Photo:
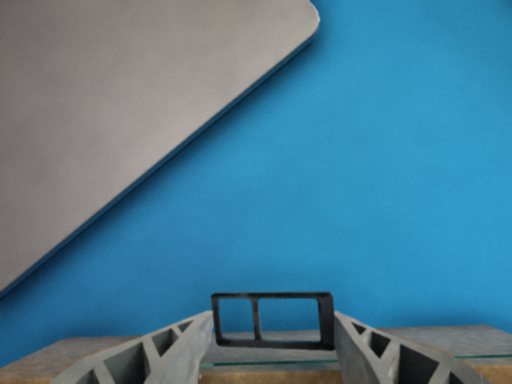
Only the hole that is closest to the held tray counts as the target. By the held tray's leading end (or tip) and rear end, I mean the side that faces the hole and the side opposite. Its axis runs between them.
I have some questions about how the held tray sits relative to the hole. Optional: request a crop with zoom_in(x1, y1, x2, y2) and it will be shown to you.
zoom_in(180, 164, 400, 384)
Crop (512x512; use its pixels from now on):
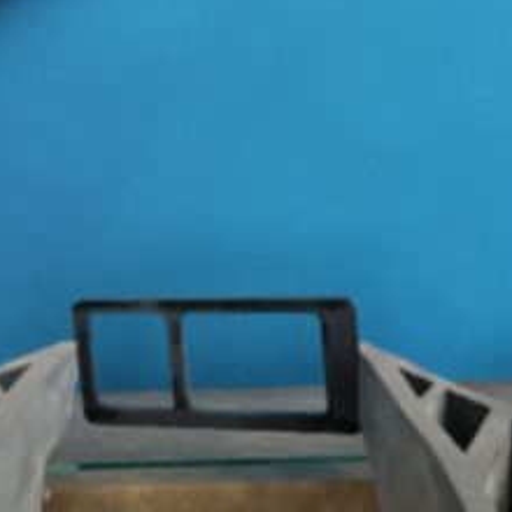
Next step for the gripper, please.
Tilt the held tray's rear end 10° further from the camera, pivoting on its leading end. Roll it 11° anticlockwise, as seen from its rear end. Move the held tray 2.6 mm further from the camera. Then push it straight in.
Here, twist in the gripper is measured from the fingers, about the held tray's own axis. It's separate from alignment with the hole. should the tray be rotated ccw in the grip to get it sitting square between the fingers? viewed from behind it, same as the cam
yes
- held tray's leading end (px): (221, 427)
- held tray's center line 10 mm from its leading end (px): (217, 336)
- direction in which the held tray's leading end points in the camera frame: [0.05, 1.00, 0.06]
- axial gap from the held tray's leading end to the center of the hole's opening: 4.4 mm
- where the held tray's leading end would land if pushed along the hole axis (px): (223, 468)
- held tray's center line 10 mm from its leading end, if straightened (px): (217, 332)
